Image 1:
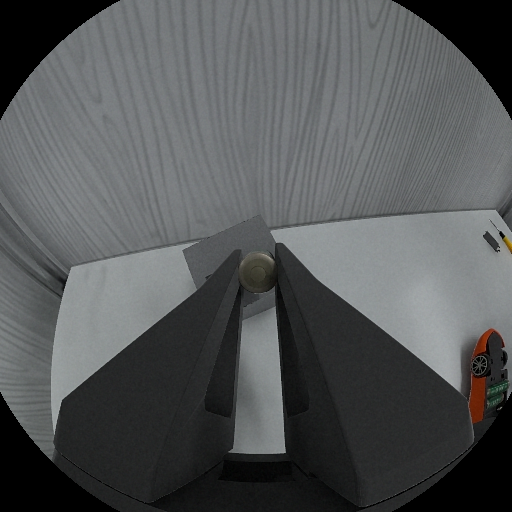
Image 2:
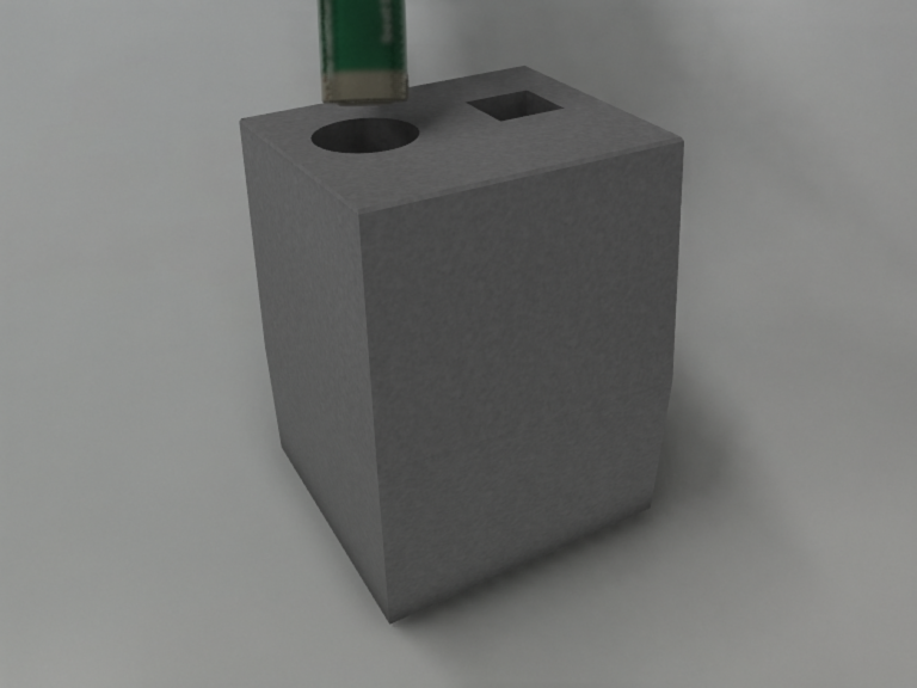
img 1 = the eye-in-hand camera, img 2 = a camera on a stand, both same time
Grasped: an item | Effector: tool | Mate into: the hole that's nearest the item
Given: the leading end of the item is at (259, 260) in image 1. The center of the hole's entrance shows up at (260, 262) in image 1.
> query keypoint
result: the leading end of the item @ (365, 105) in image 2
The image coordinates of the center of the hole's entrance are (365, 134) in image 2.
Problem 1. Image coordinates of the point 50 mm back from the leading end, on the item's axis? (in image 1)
(257, 274)
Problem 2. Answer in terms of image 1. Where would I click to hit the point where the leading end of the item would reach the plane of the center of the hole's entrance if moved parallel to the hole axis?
(259, 262)
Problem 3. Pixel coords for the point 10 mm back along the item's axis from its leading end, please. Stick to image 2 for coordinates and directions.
(363, 41)
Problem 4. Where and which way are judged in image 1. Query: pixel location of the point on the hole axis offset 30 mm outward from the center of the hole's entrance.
(260, 246)
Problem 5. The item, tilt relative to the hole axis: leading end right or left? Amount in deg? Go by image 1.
Right, 0.8°
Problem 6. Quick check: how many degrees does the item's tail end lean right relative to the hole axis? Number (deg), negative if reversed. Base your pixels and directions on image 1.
-0.8
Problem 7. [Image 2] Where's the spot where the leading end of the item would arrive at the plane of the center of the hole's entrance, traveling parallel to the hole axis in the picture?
(367, 135)
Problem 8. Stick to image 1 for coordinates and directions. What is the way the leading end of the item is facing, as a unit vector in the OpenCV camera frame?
[0.03, -0.07, 1.00]
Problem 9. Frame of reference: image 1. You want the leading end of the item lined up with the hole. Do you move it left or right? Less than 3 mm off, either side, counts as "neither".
neither
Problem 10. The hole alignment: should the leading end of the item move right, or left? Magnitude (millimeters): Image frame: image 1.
0 mm
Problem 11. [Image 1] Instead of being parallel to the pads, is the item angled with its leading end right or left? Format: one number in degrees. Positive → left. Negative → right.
0.0
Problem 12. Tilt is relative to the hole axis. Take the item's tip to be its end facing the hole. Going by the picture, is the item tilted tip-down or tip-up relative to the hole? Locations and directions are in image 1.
tip-up
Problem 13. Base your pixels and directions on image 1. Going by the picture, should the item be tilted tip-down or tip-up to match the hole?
tip-down
